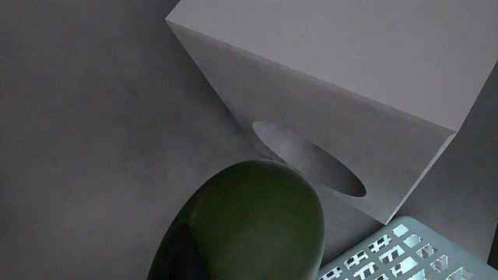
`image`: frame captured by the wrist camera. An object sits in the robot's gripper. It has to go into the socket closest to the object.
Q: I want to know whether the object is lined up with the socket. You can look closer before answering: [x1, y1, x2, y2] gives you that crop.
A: [150, 10, 420, 280]
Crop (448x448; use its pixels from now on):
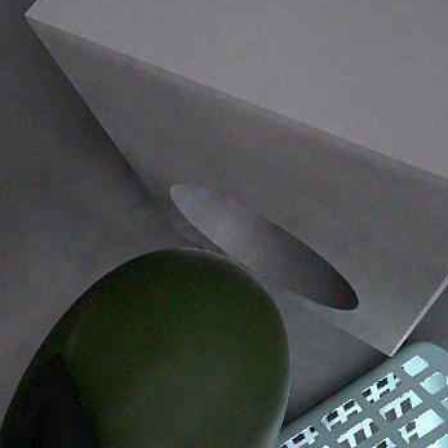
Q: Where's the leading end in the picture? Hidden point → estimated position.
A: x=239, y=265
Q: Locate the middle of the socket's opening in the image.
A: x=257, y=249
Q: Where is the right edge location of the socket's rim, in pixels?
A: x=352, y=310
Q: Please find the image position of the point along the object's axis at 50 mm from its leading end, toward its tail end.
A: x=136, y=421
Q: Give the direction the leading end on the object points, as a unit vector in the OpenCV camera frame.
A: [0.56, -0.82, 0.09]
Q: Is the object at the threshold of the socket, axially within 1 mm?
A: No
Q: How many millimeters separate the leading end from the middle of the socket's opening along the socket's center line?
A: 8 mm
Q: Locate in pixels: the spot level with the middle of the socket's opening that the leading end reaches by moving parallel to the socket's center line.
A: x=255, y=240
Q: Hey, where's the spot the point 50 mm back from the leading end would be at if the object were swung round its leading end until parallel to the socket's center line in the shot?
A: x=134, y=425
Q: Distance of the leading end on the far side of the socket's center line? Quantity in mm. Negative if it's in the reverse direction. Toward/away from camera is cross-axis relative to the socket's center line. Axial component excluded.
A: -7
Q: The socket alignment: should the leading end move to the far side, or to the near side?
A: Far side
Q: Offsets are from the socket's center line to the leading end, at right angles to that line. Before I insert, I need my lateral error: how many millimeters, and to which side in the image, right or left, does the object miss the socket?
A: 2 mm, left
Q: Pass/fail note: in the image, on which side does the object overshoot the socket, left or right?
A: Left
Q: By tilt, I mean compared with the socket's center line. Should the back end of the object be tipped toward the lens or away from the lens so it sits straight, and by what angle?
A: Toward the lens, 5°
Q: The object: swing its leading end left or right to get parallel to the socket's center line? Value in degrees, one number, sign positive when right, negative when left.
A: 0
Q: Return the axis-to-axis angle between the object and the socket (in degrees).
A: 5°
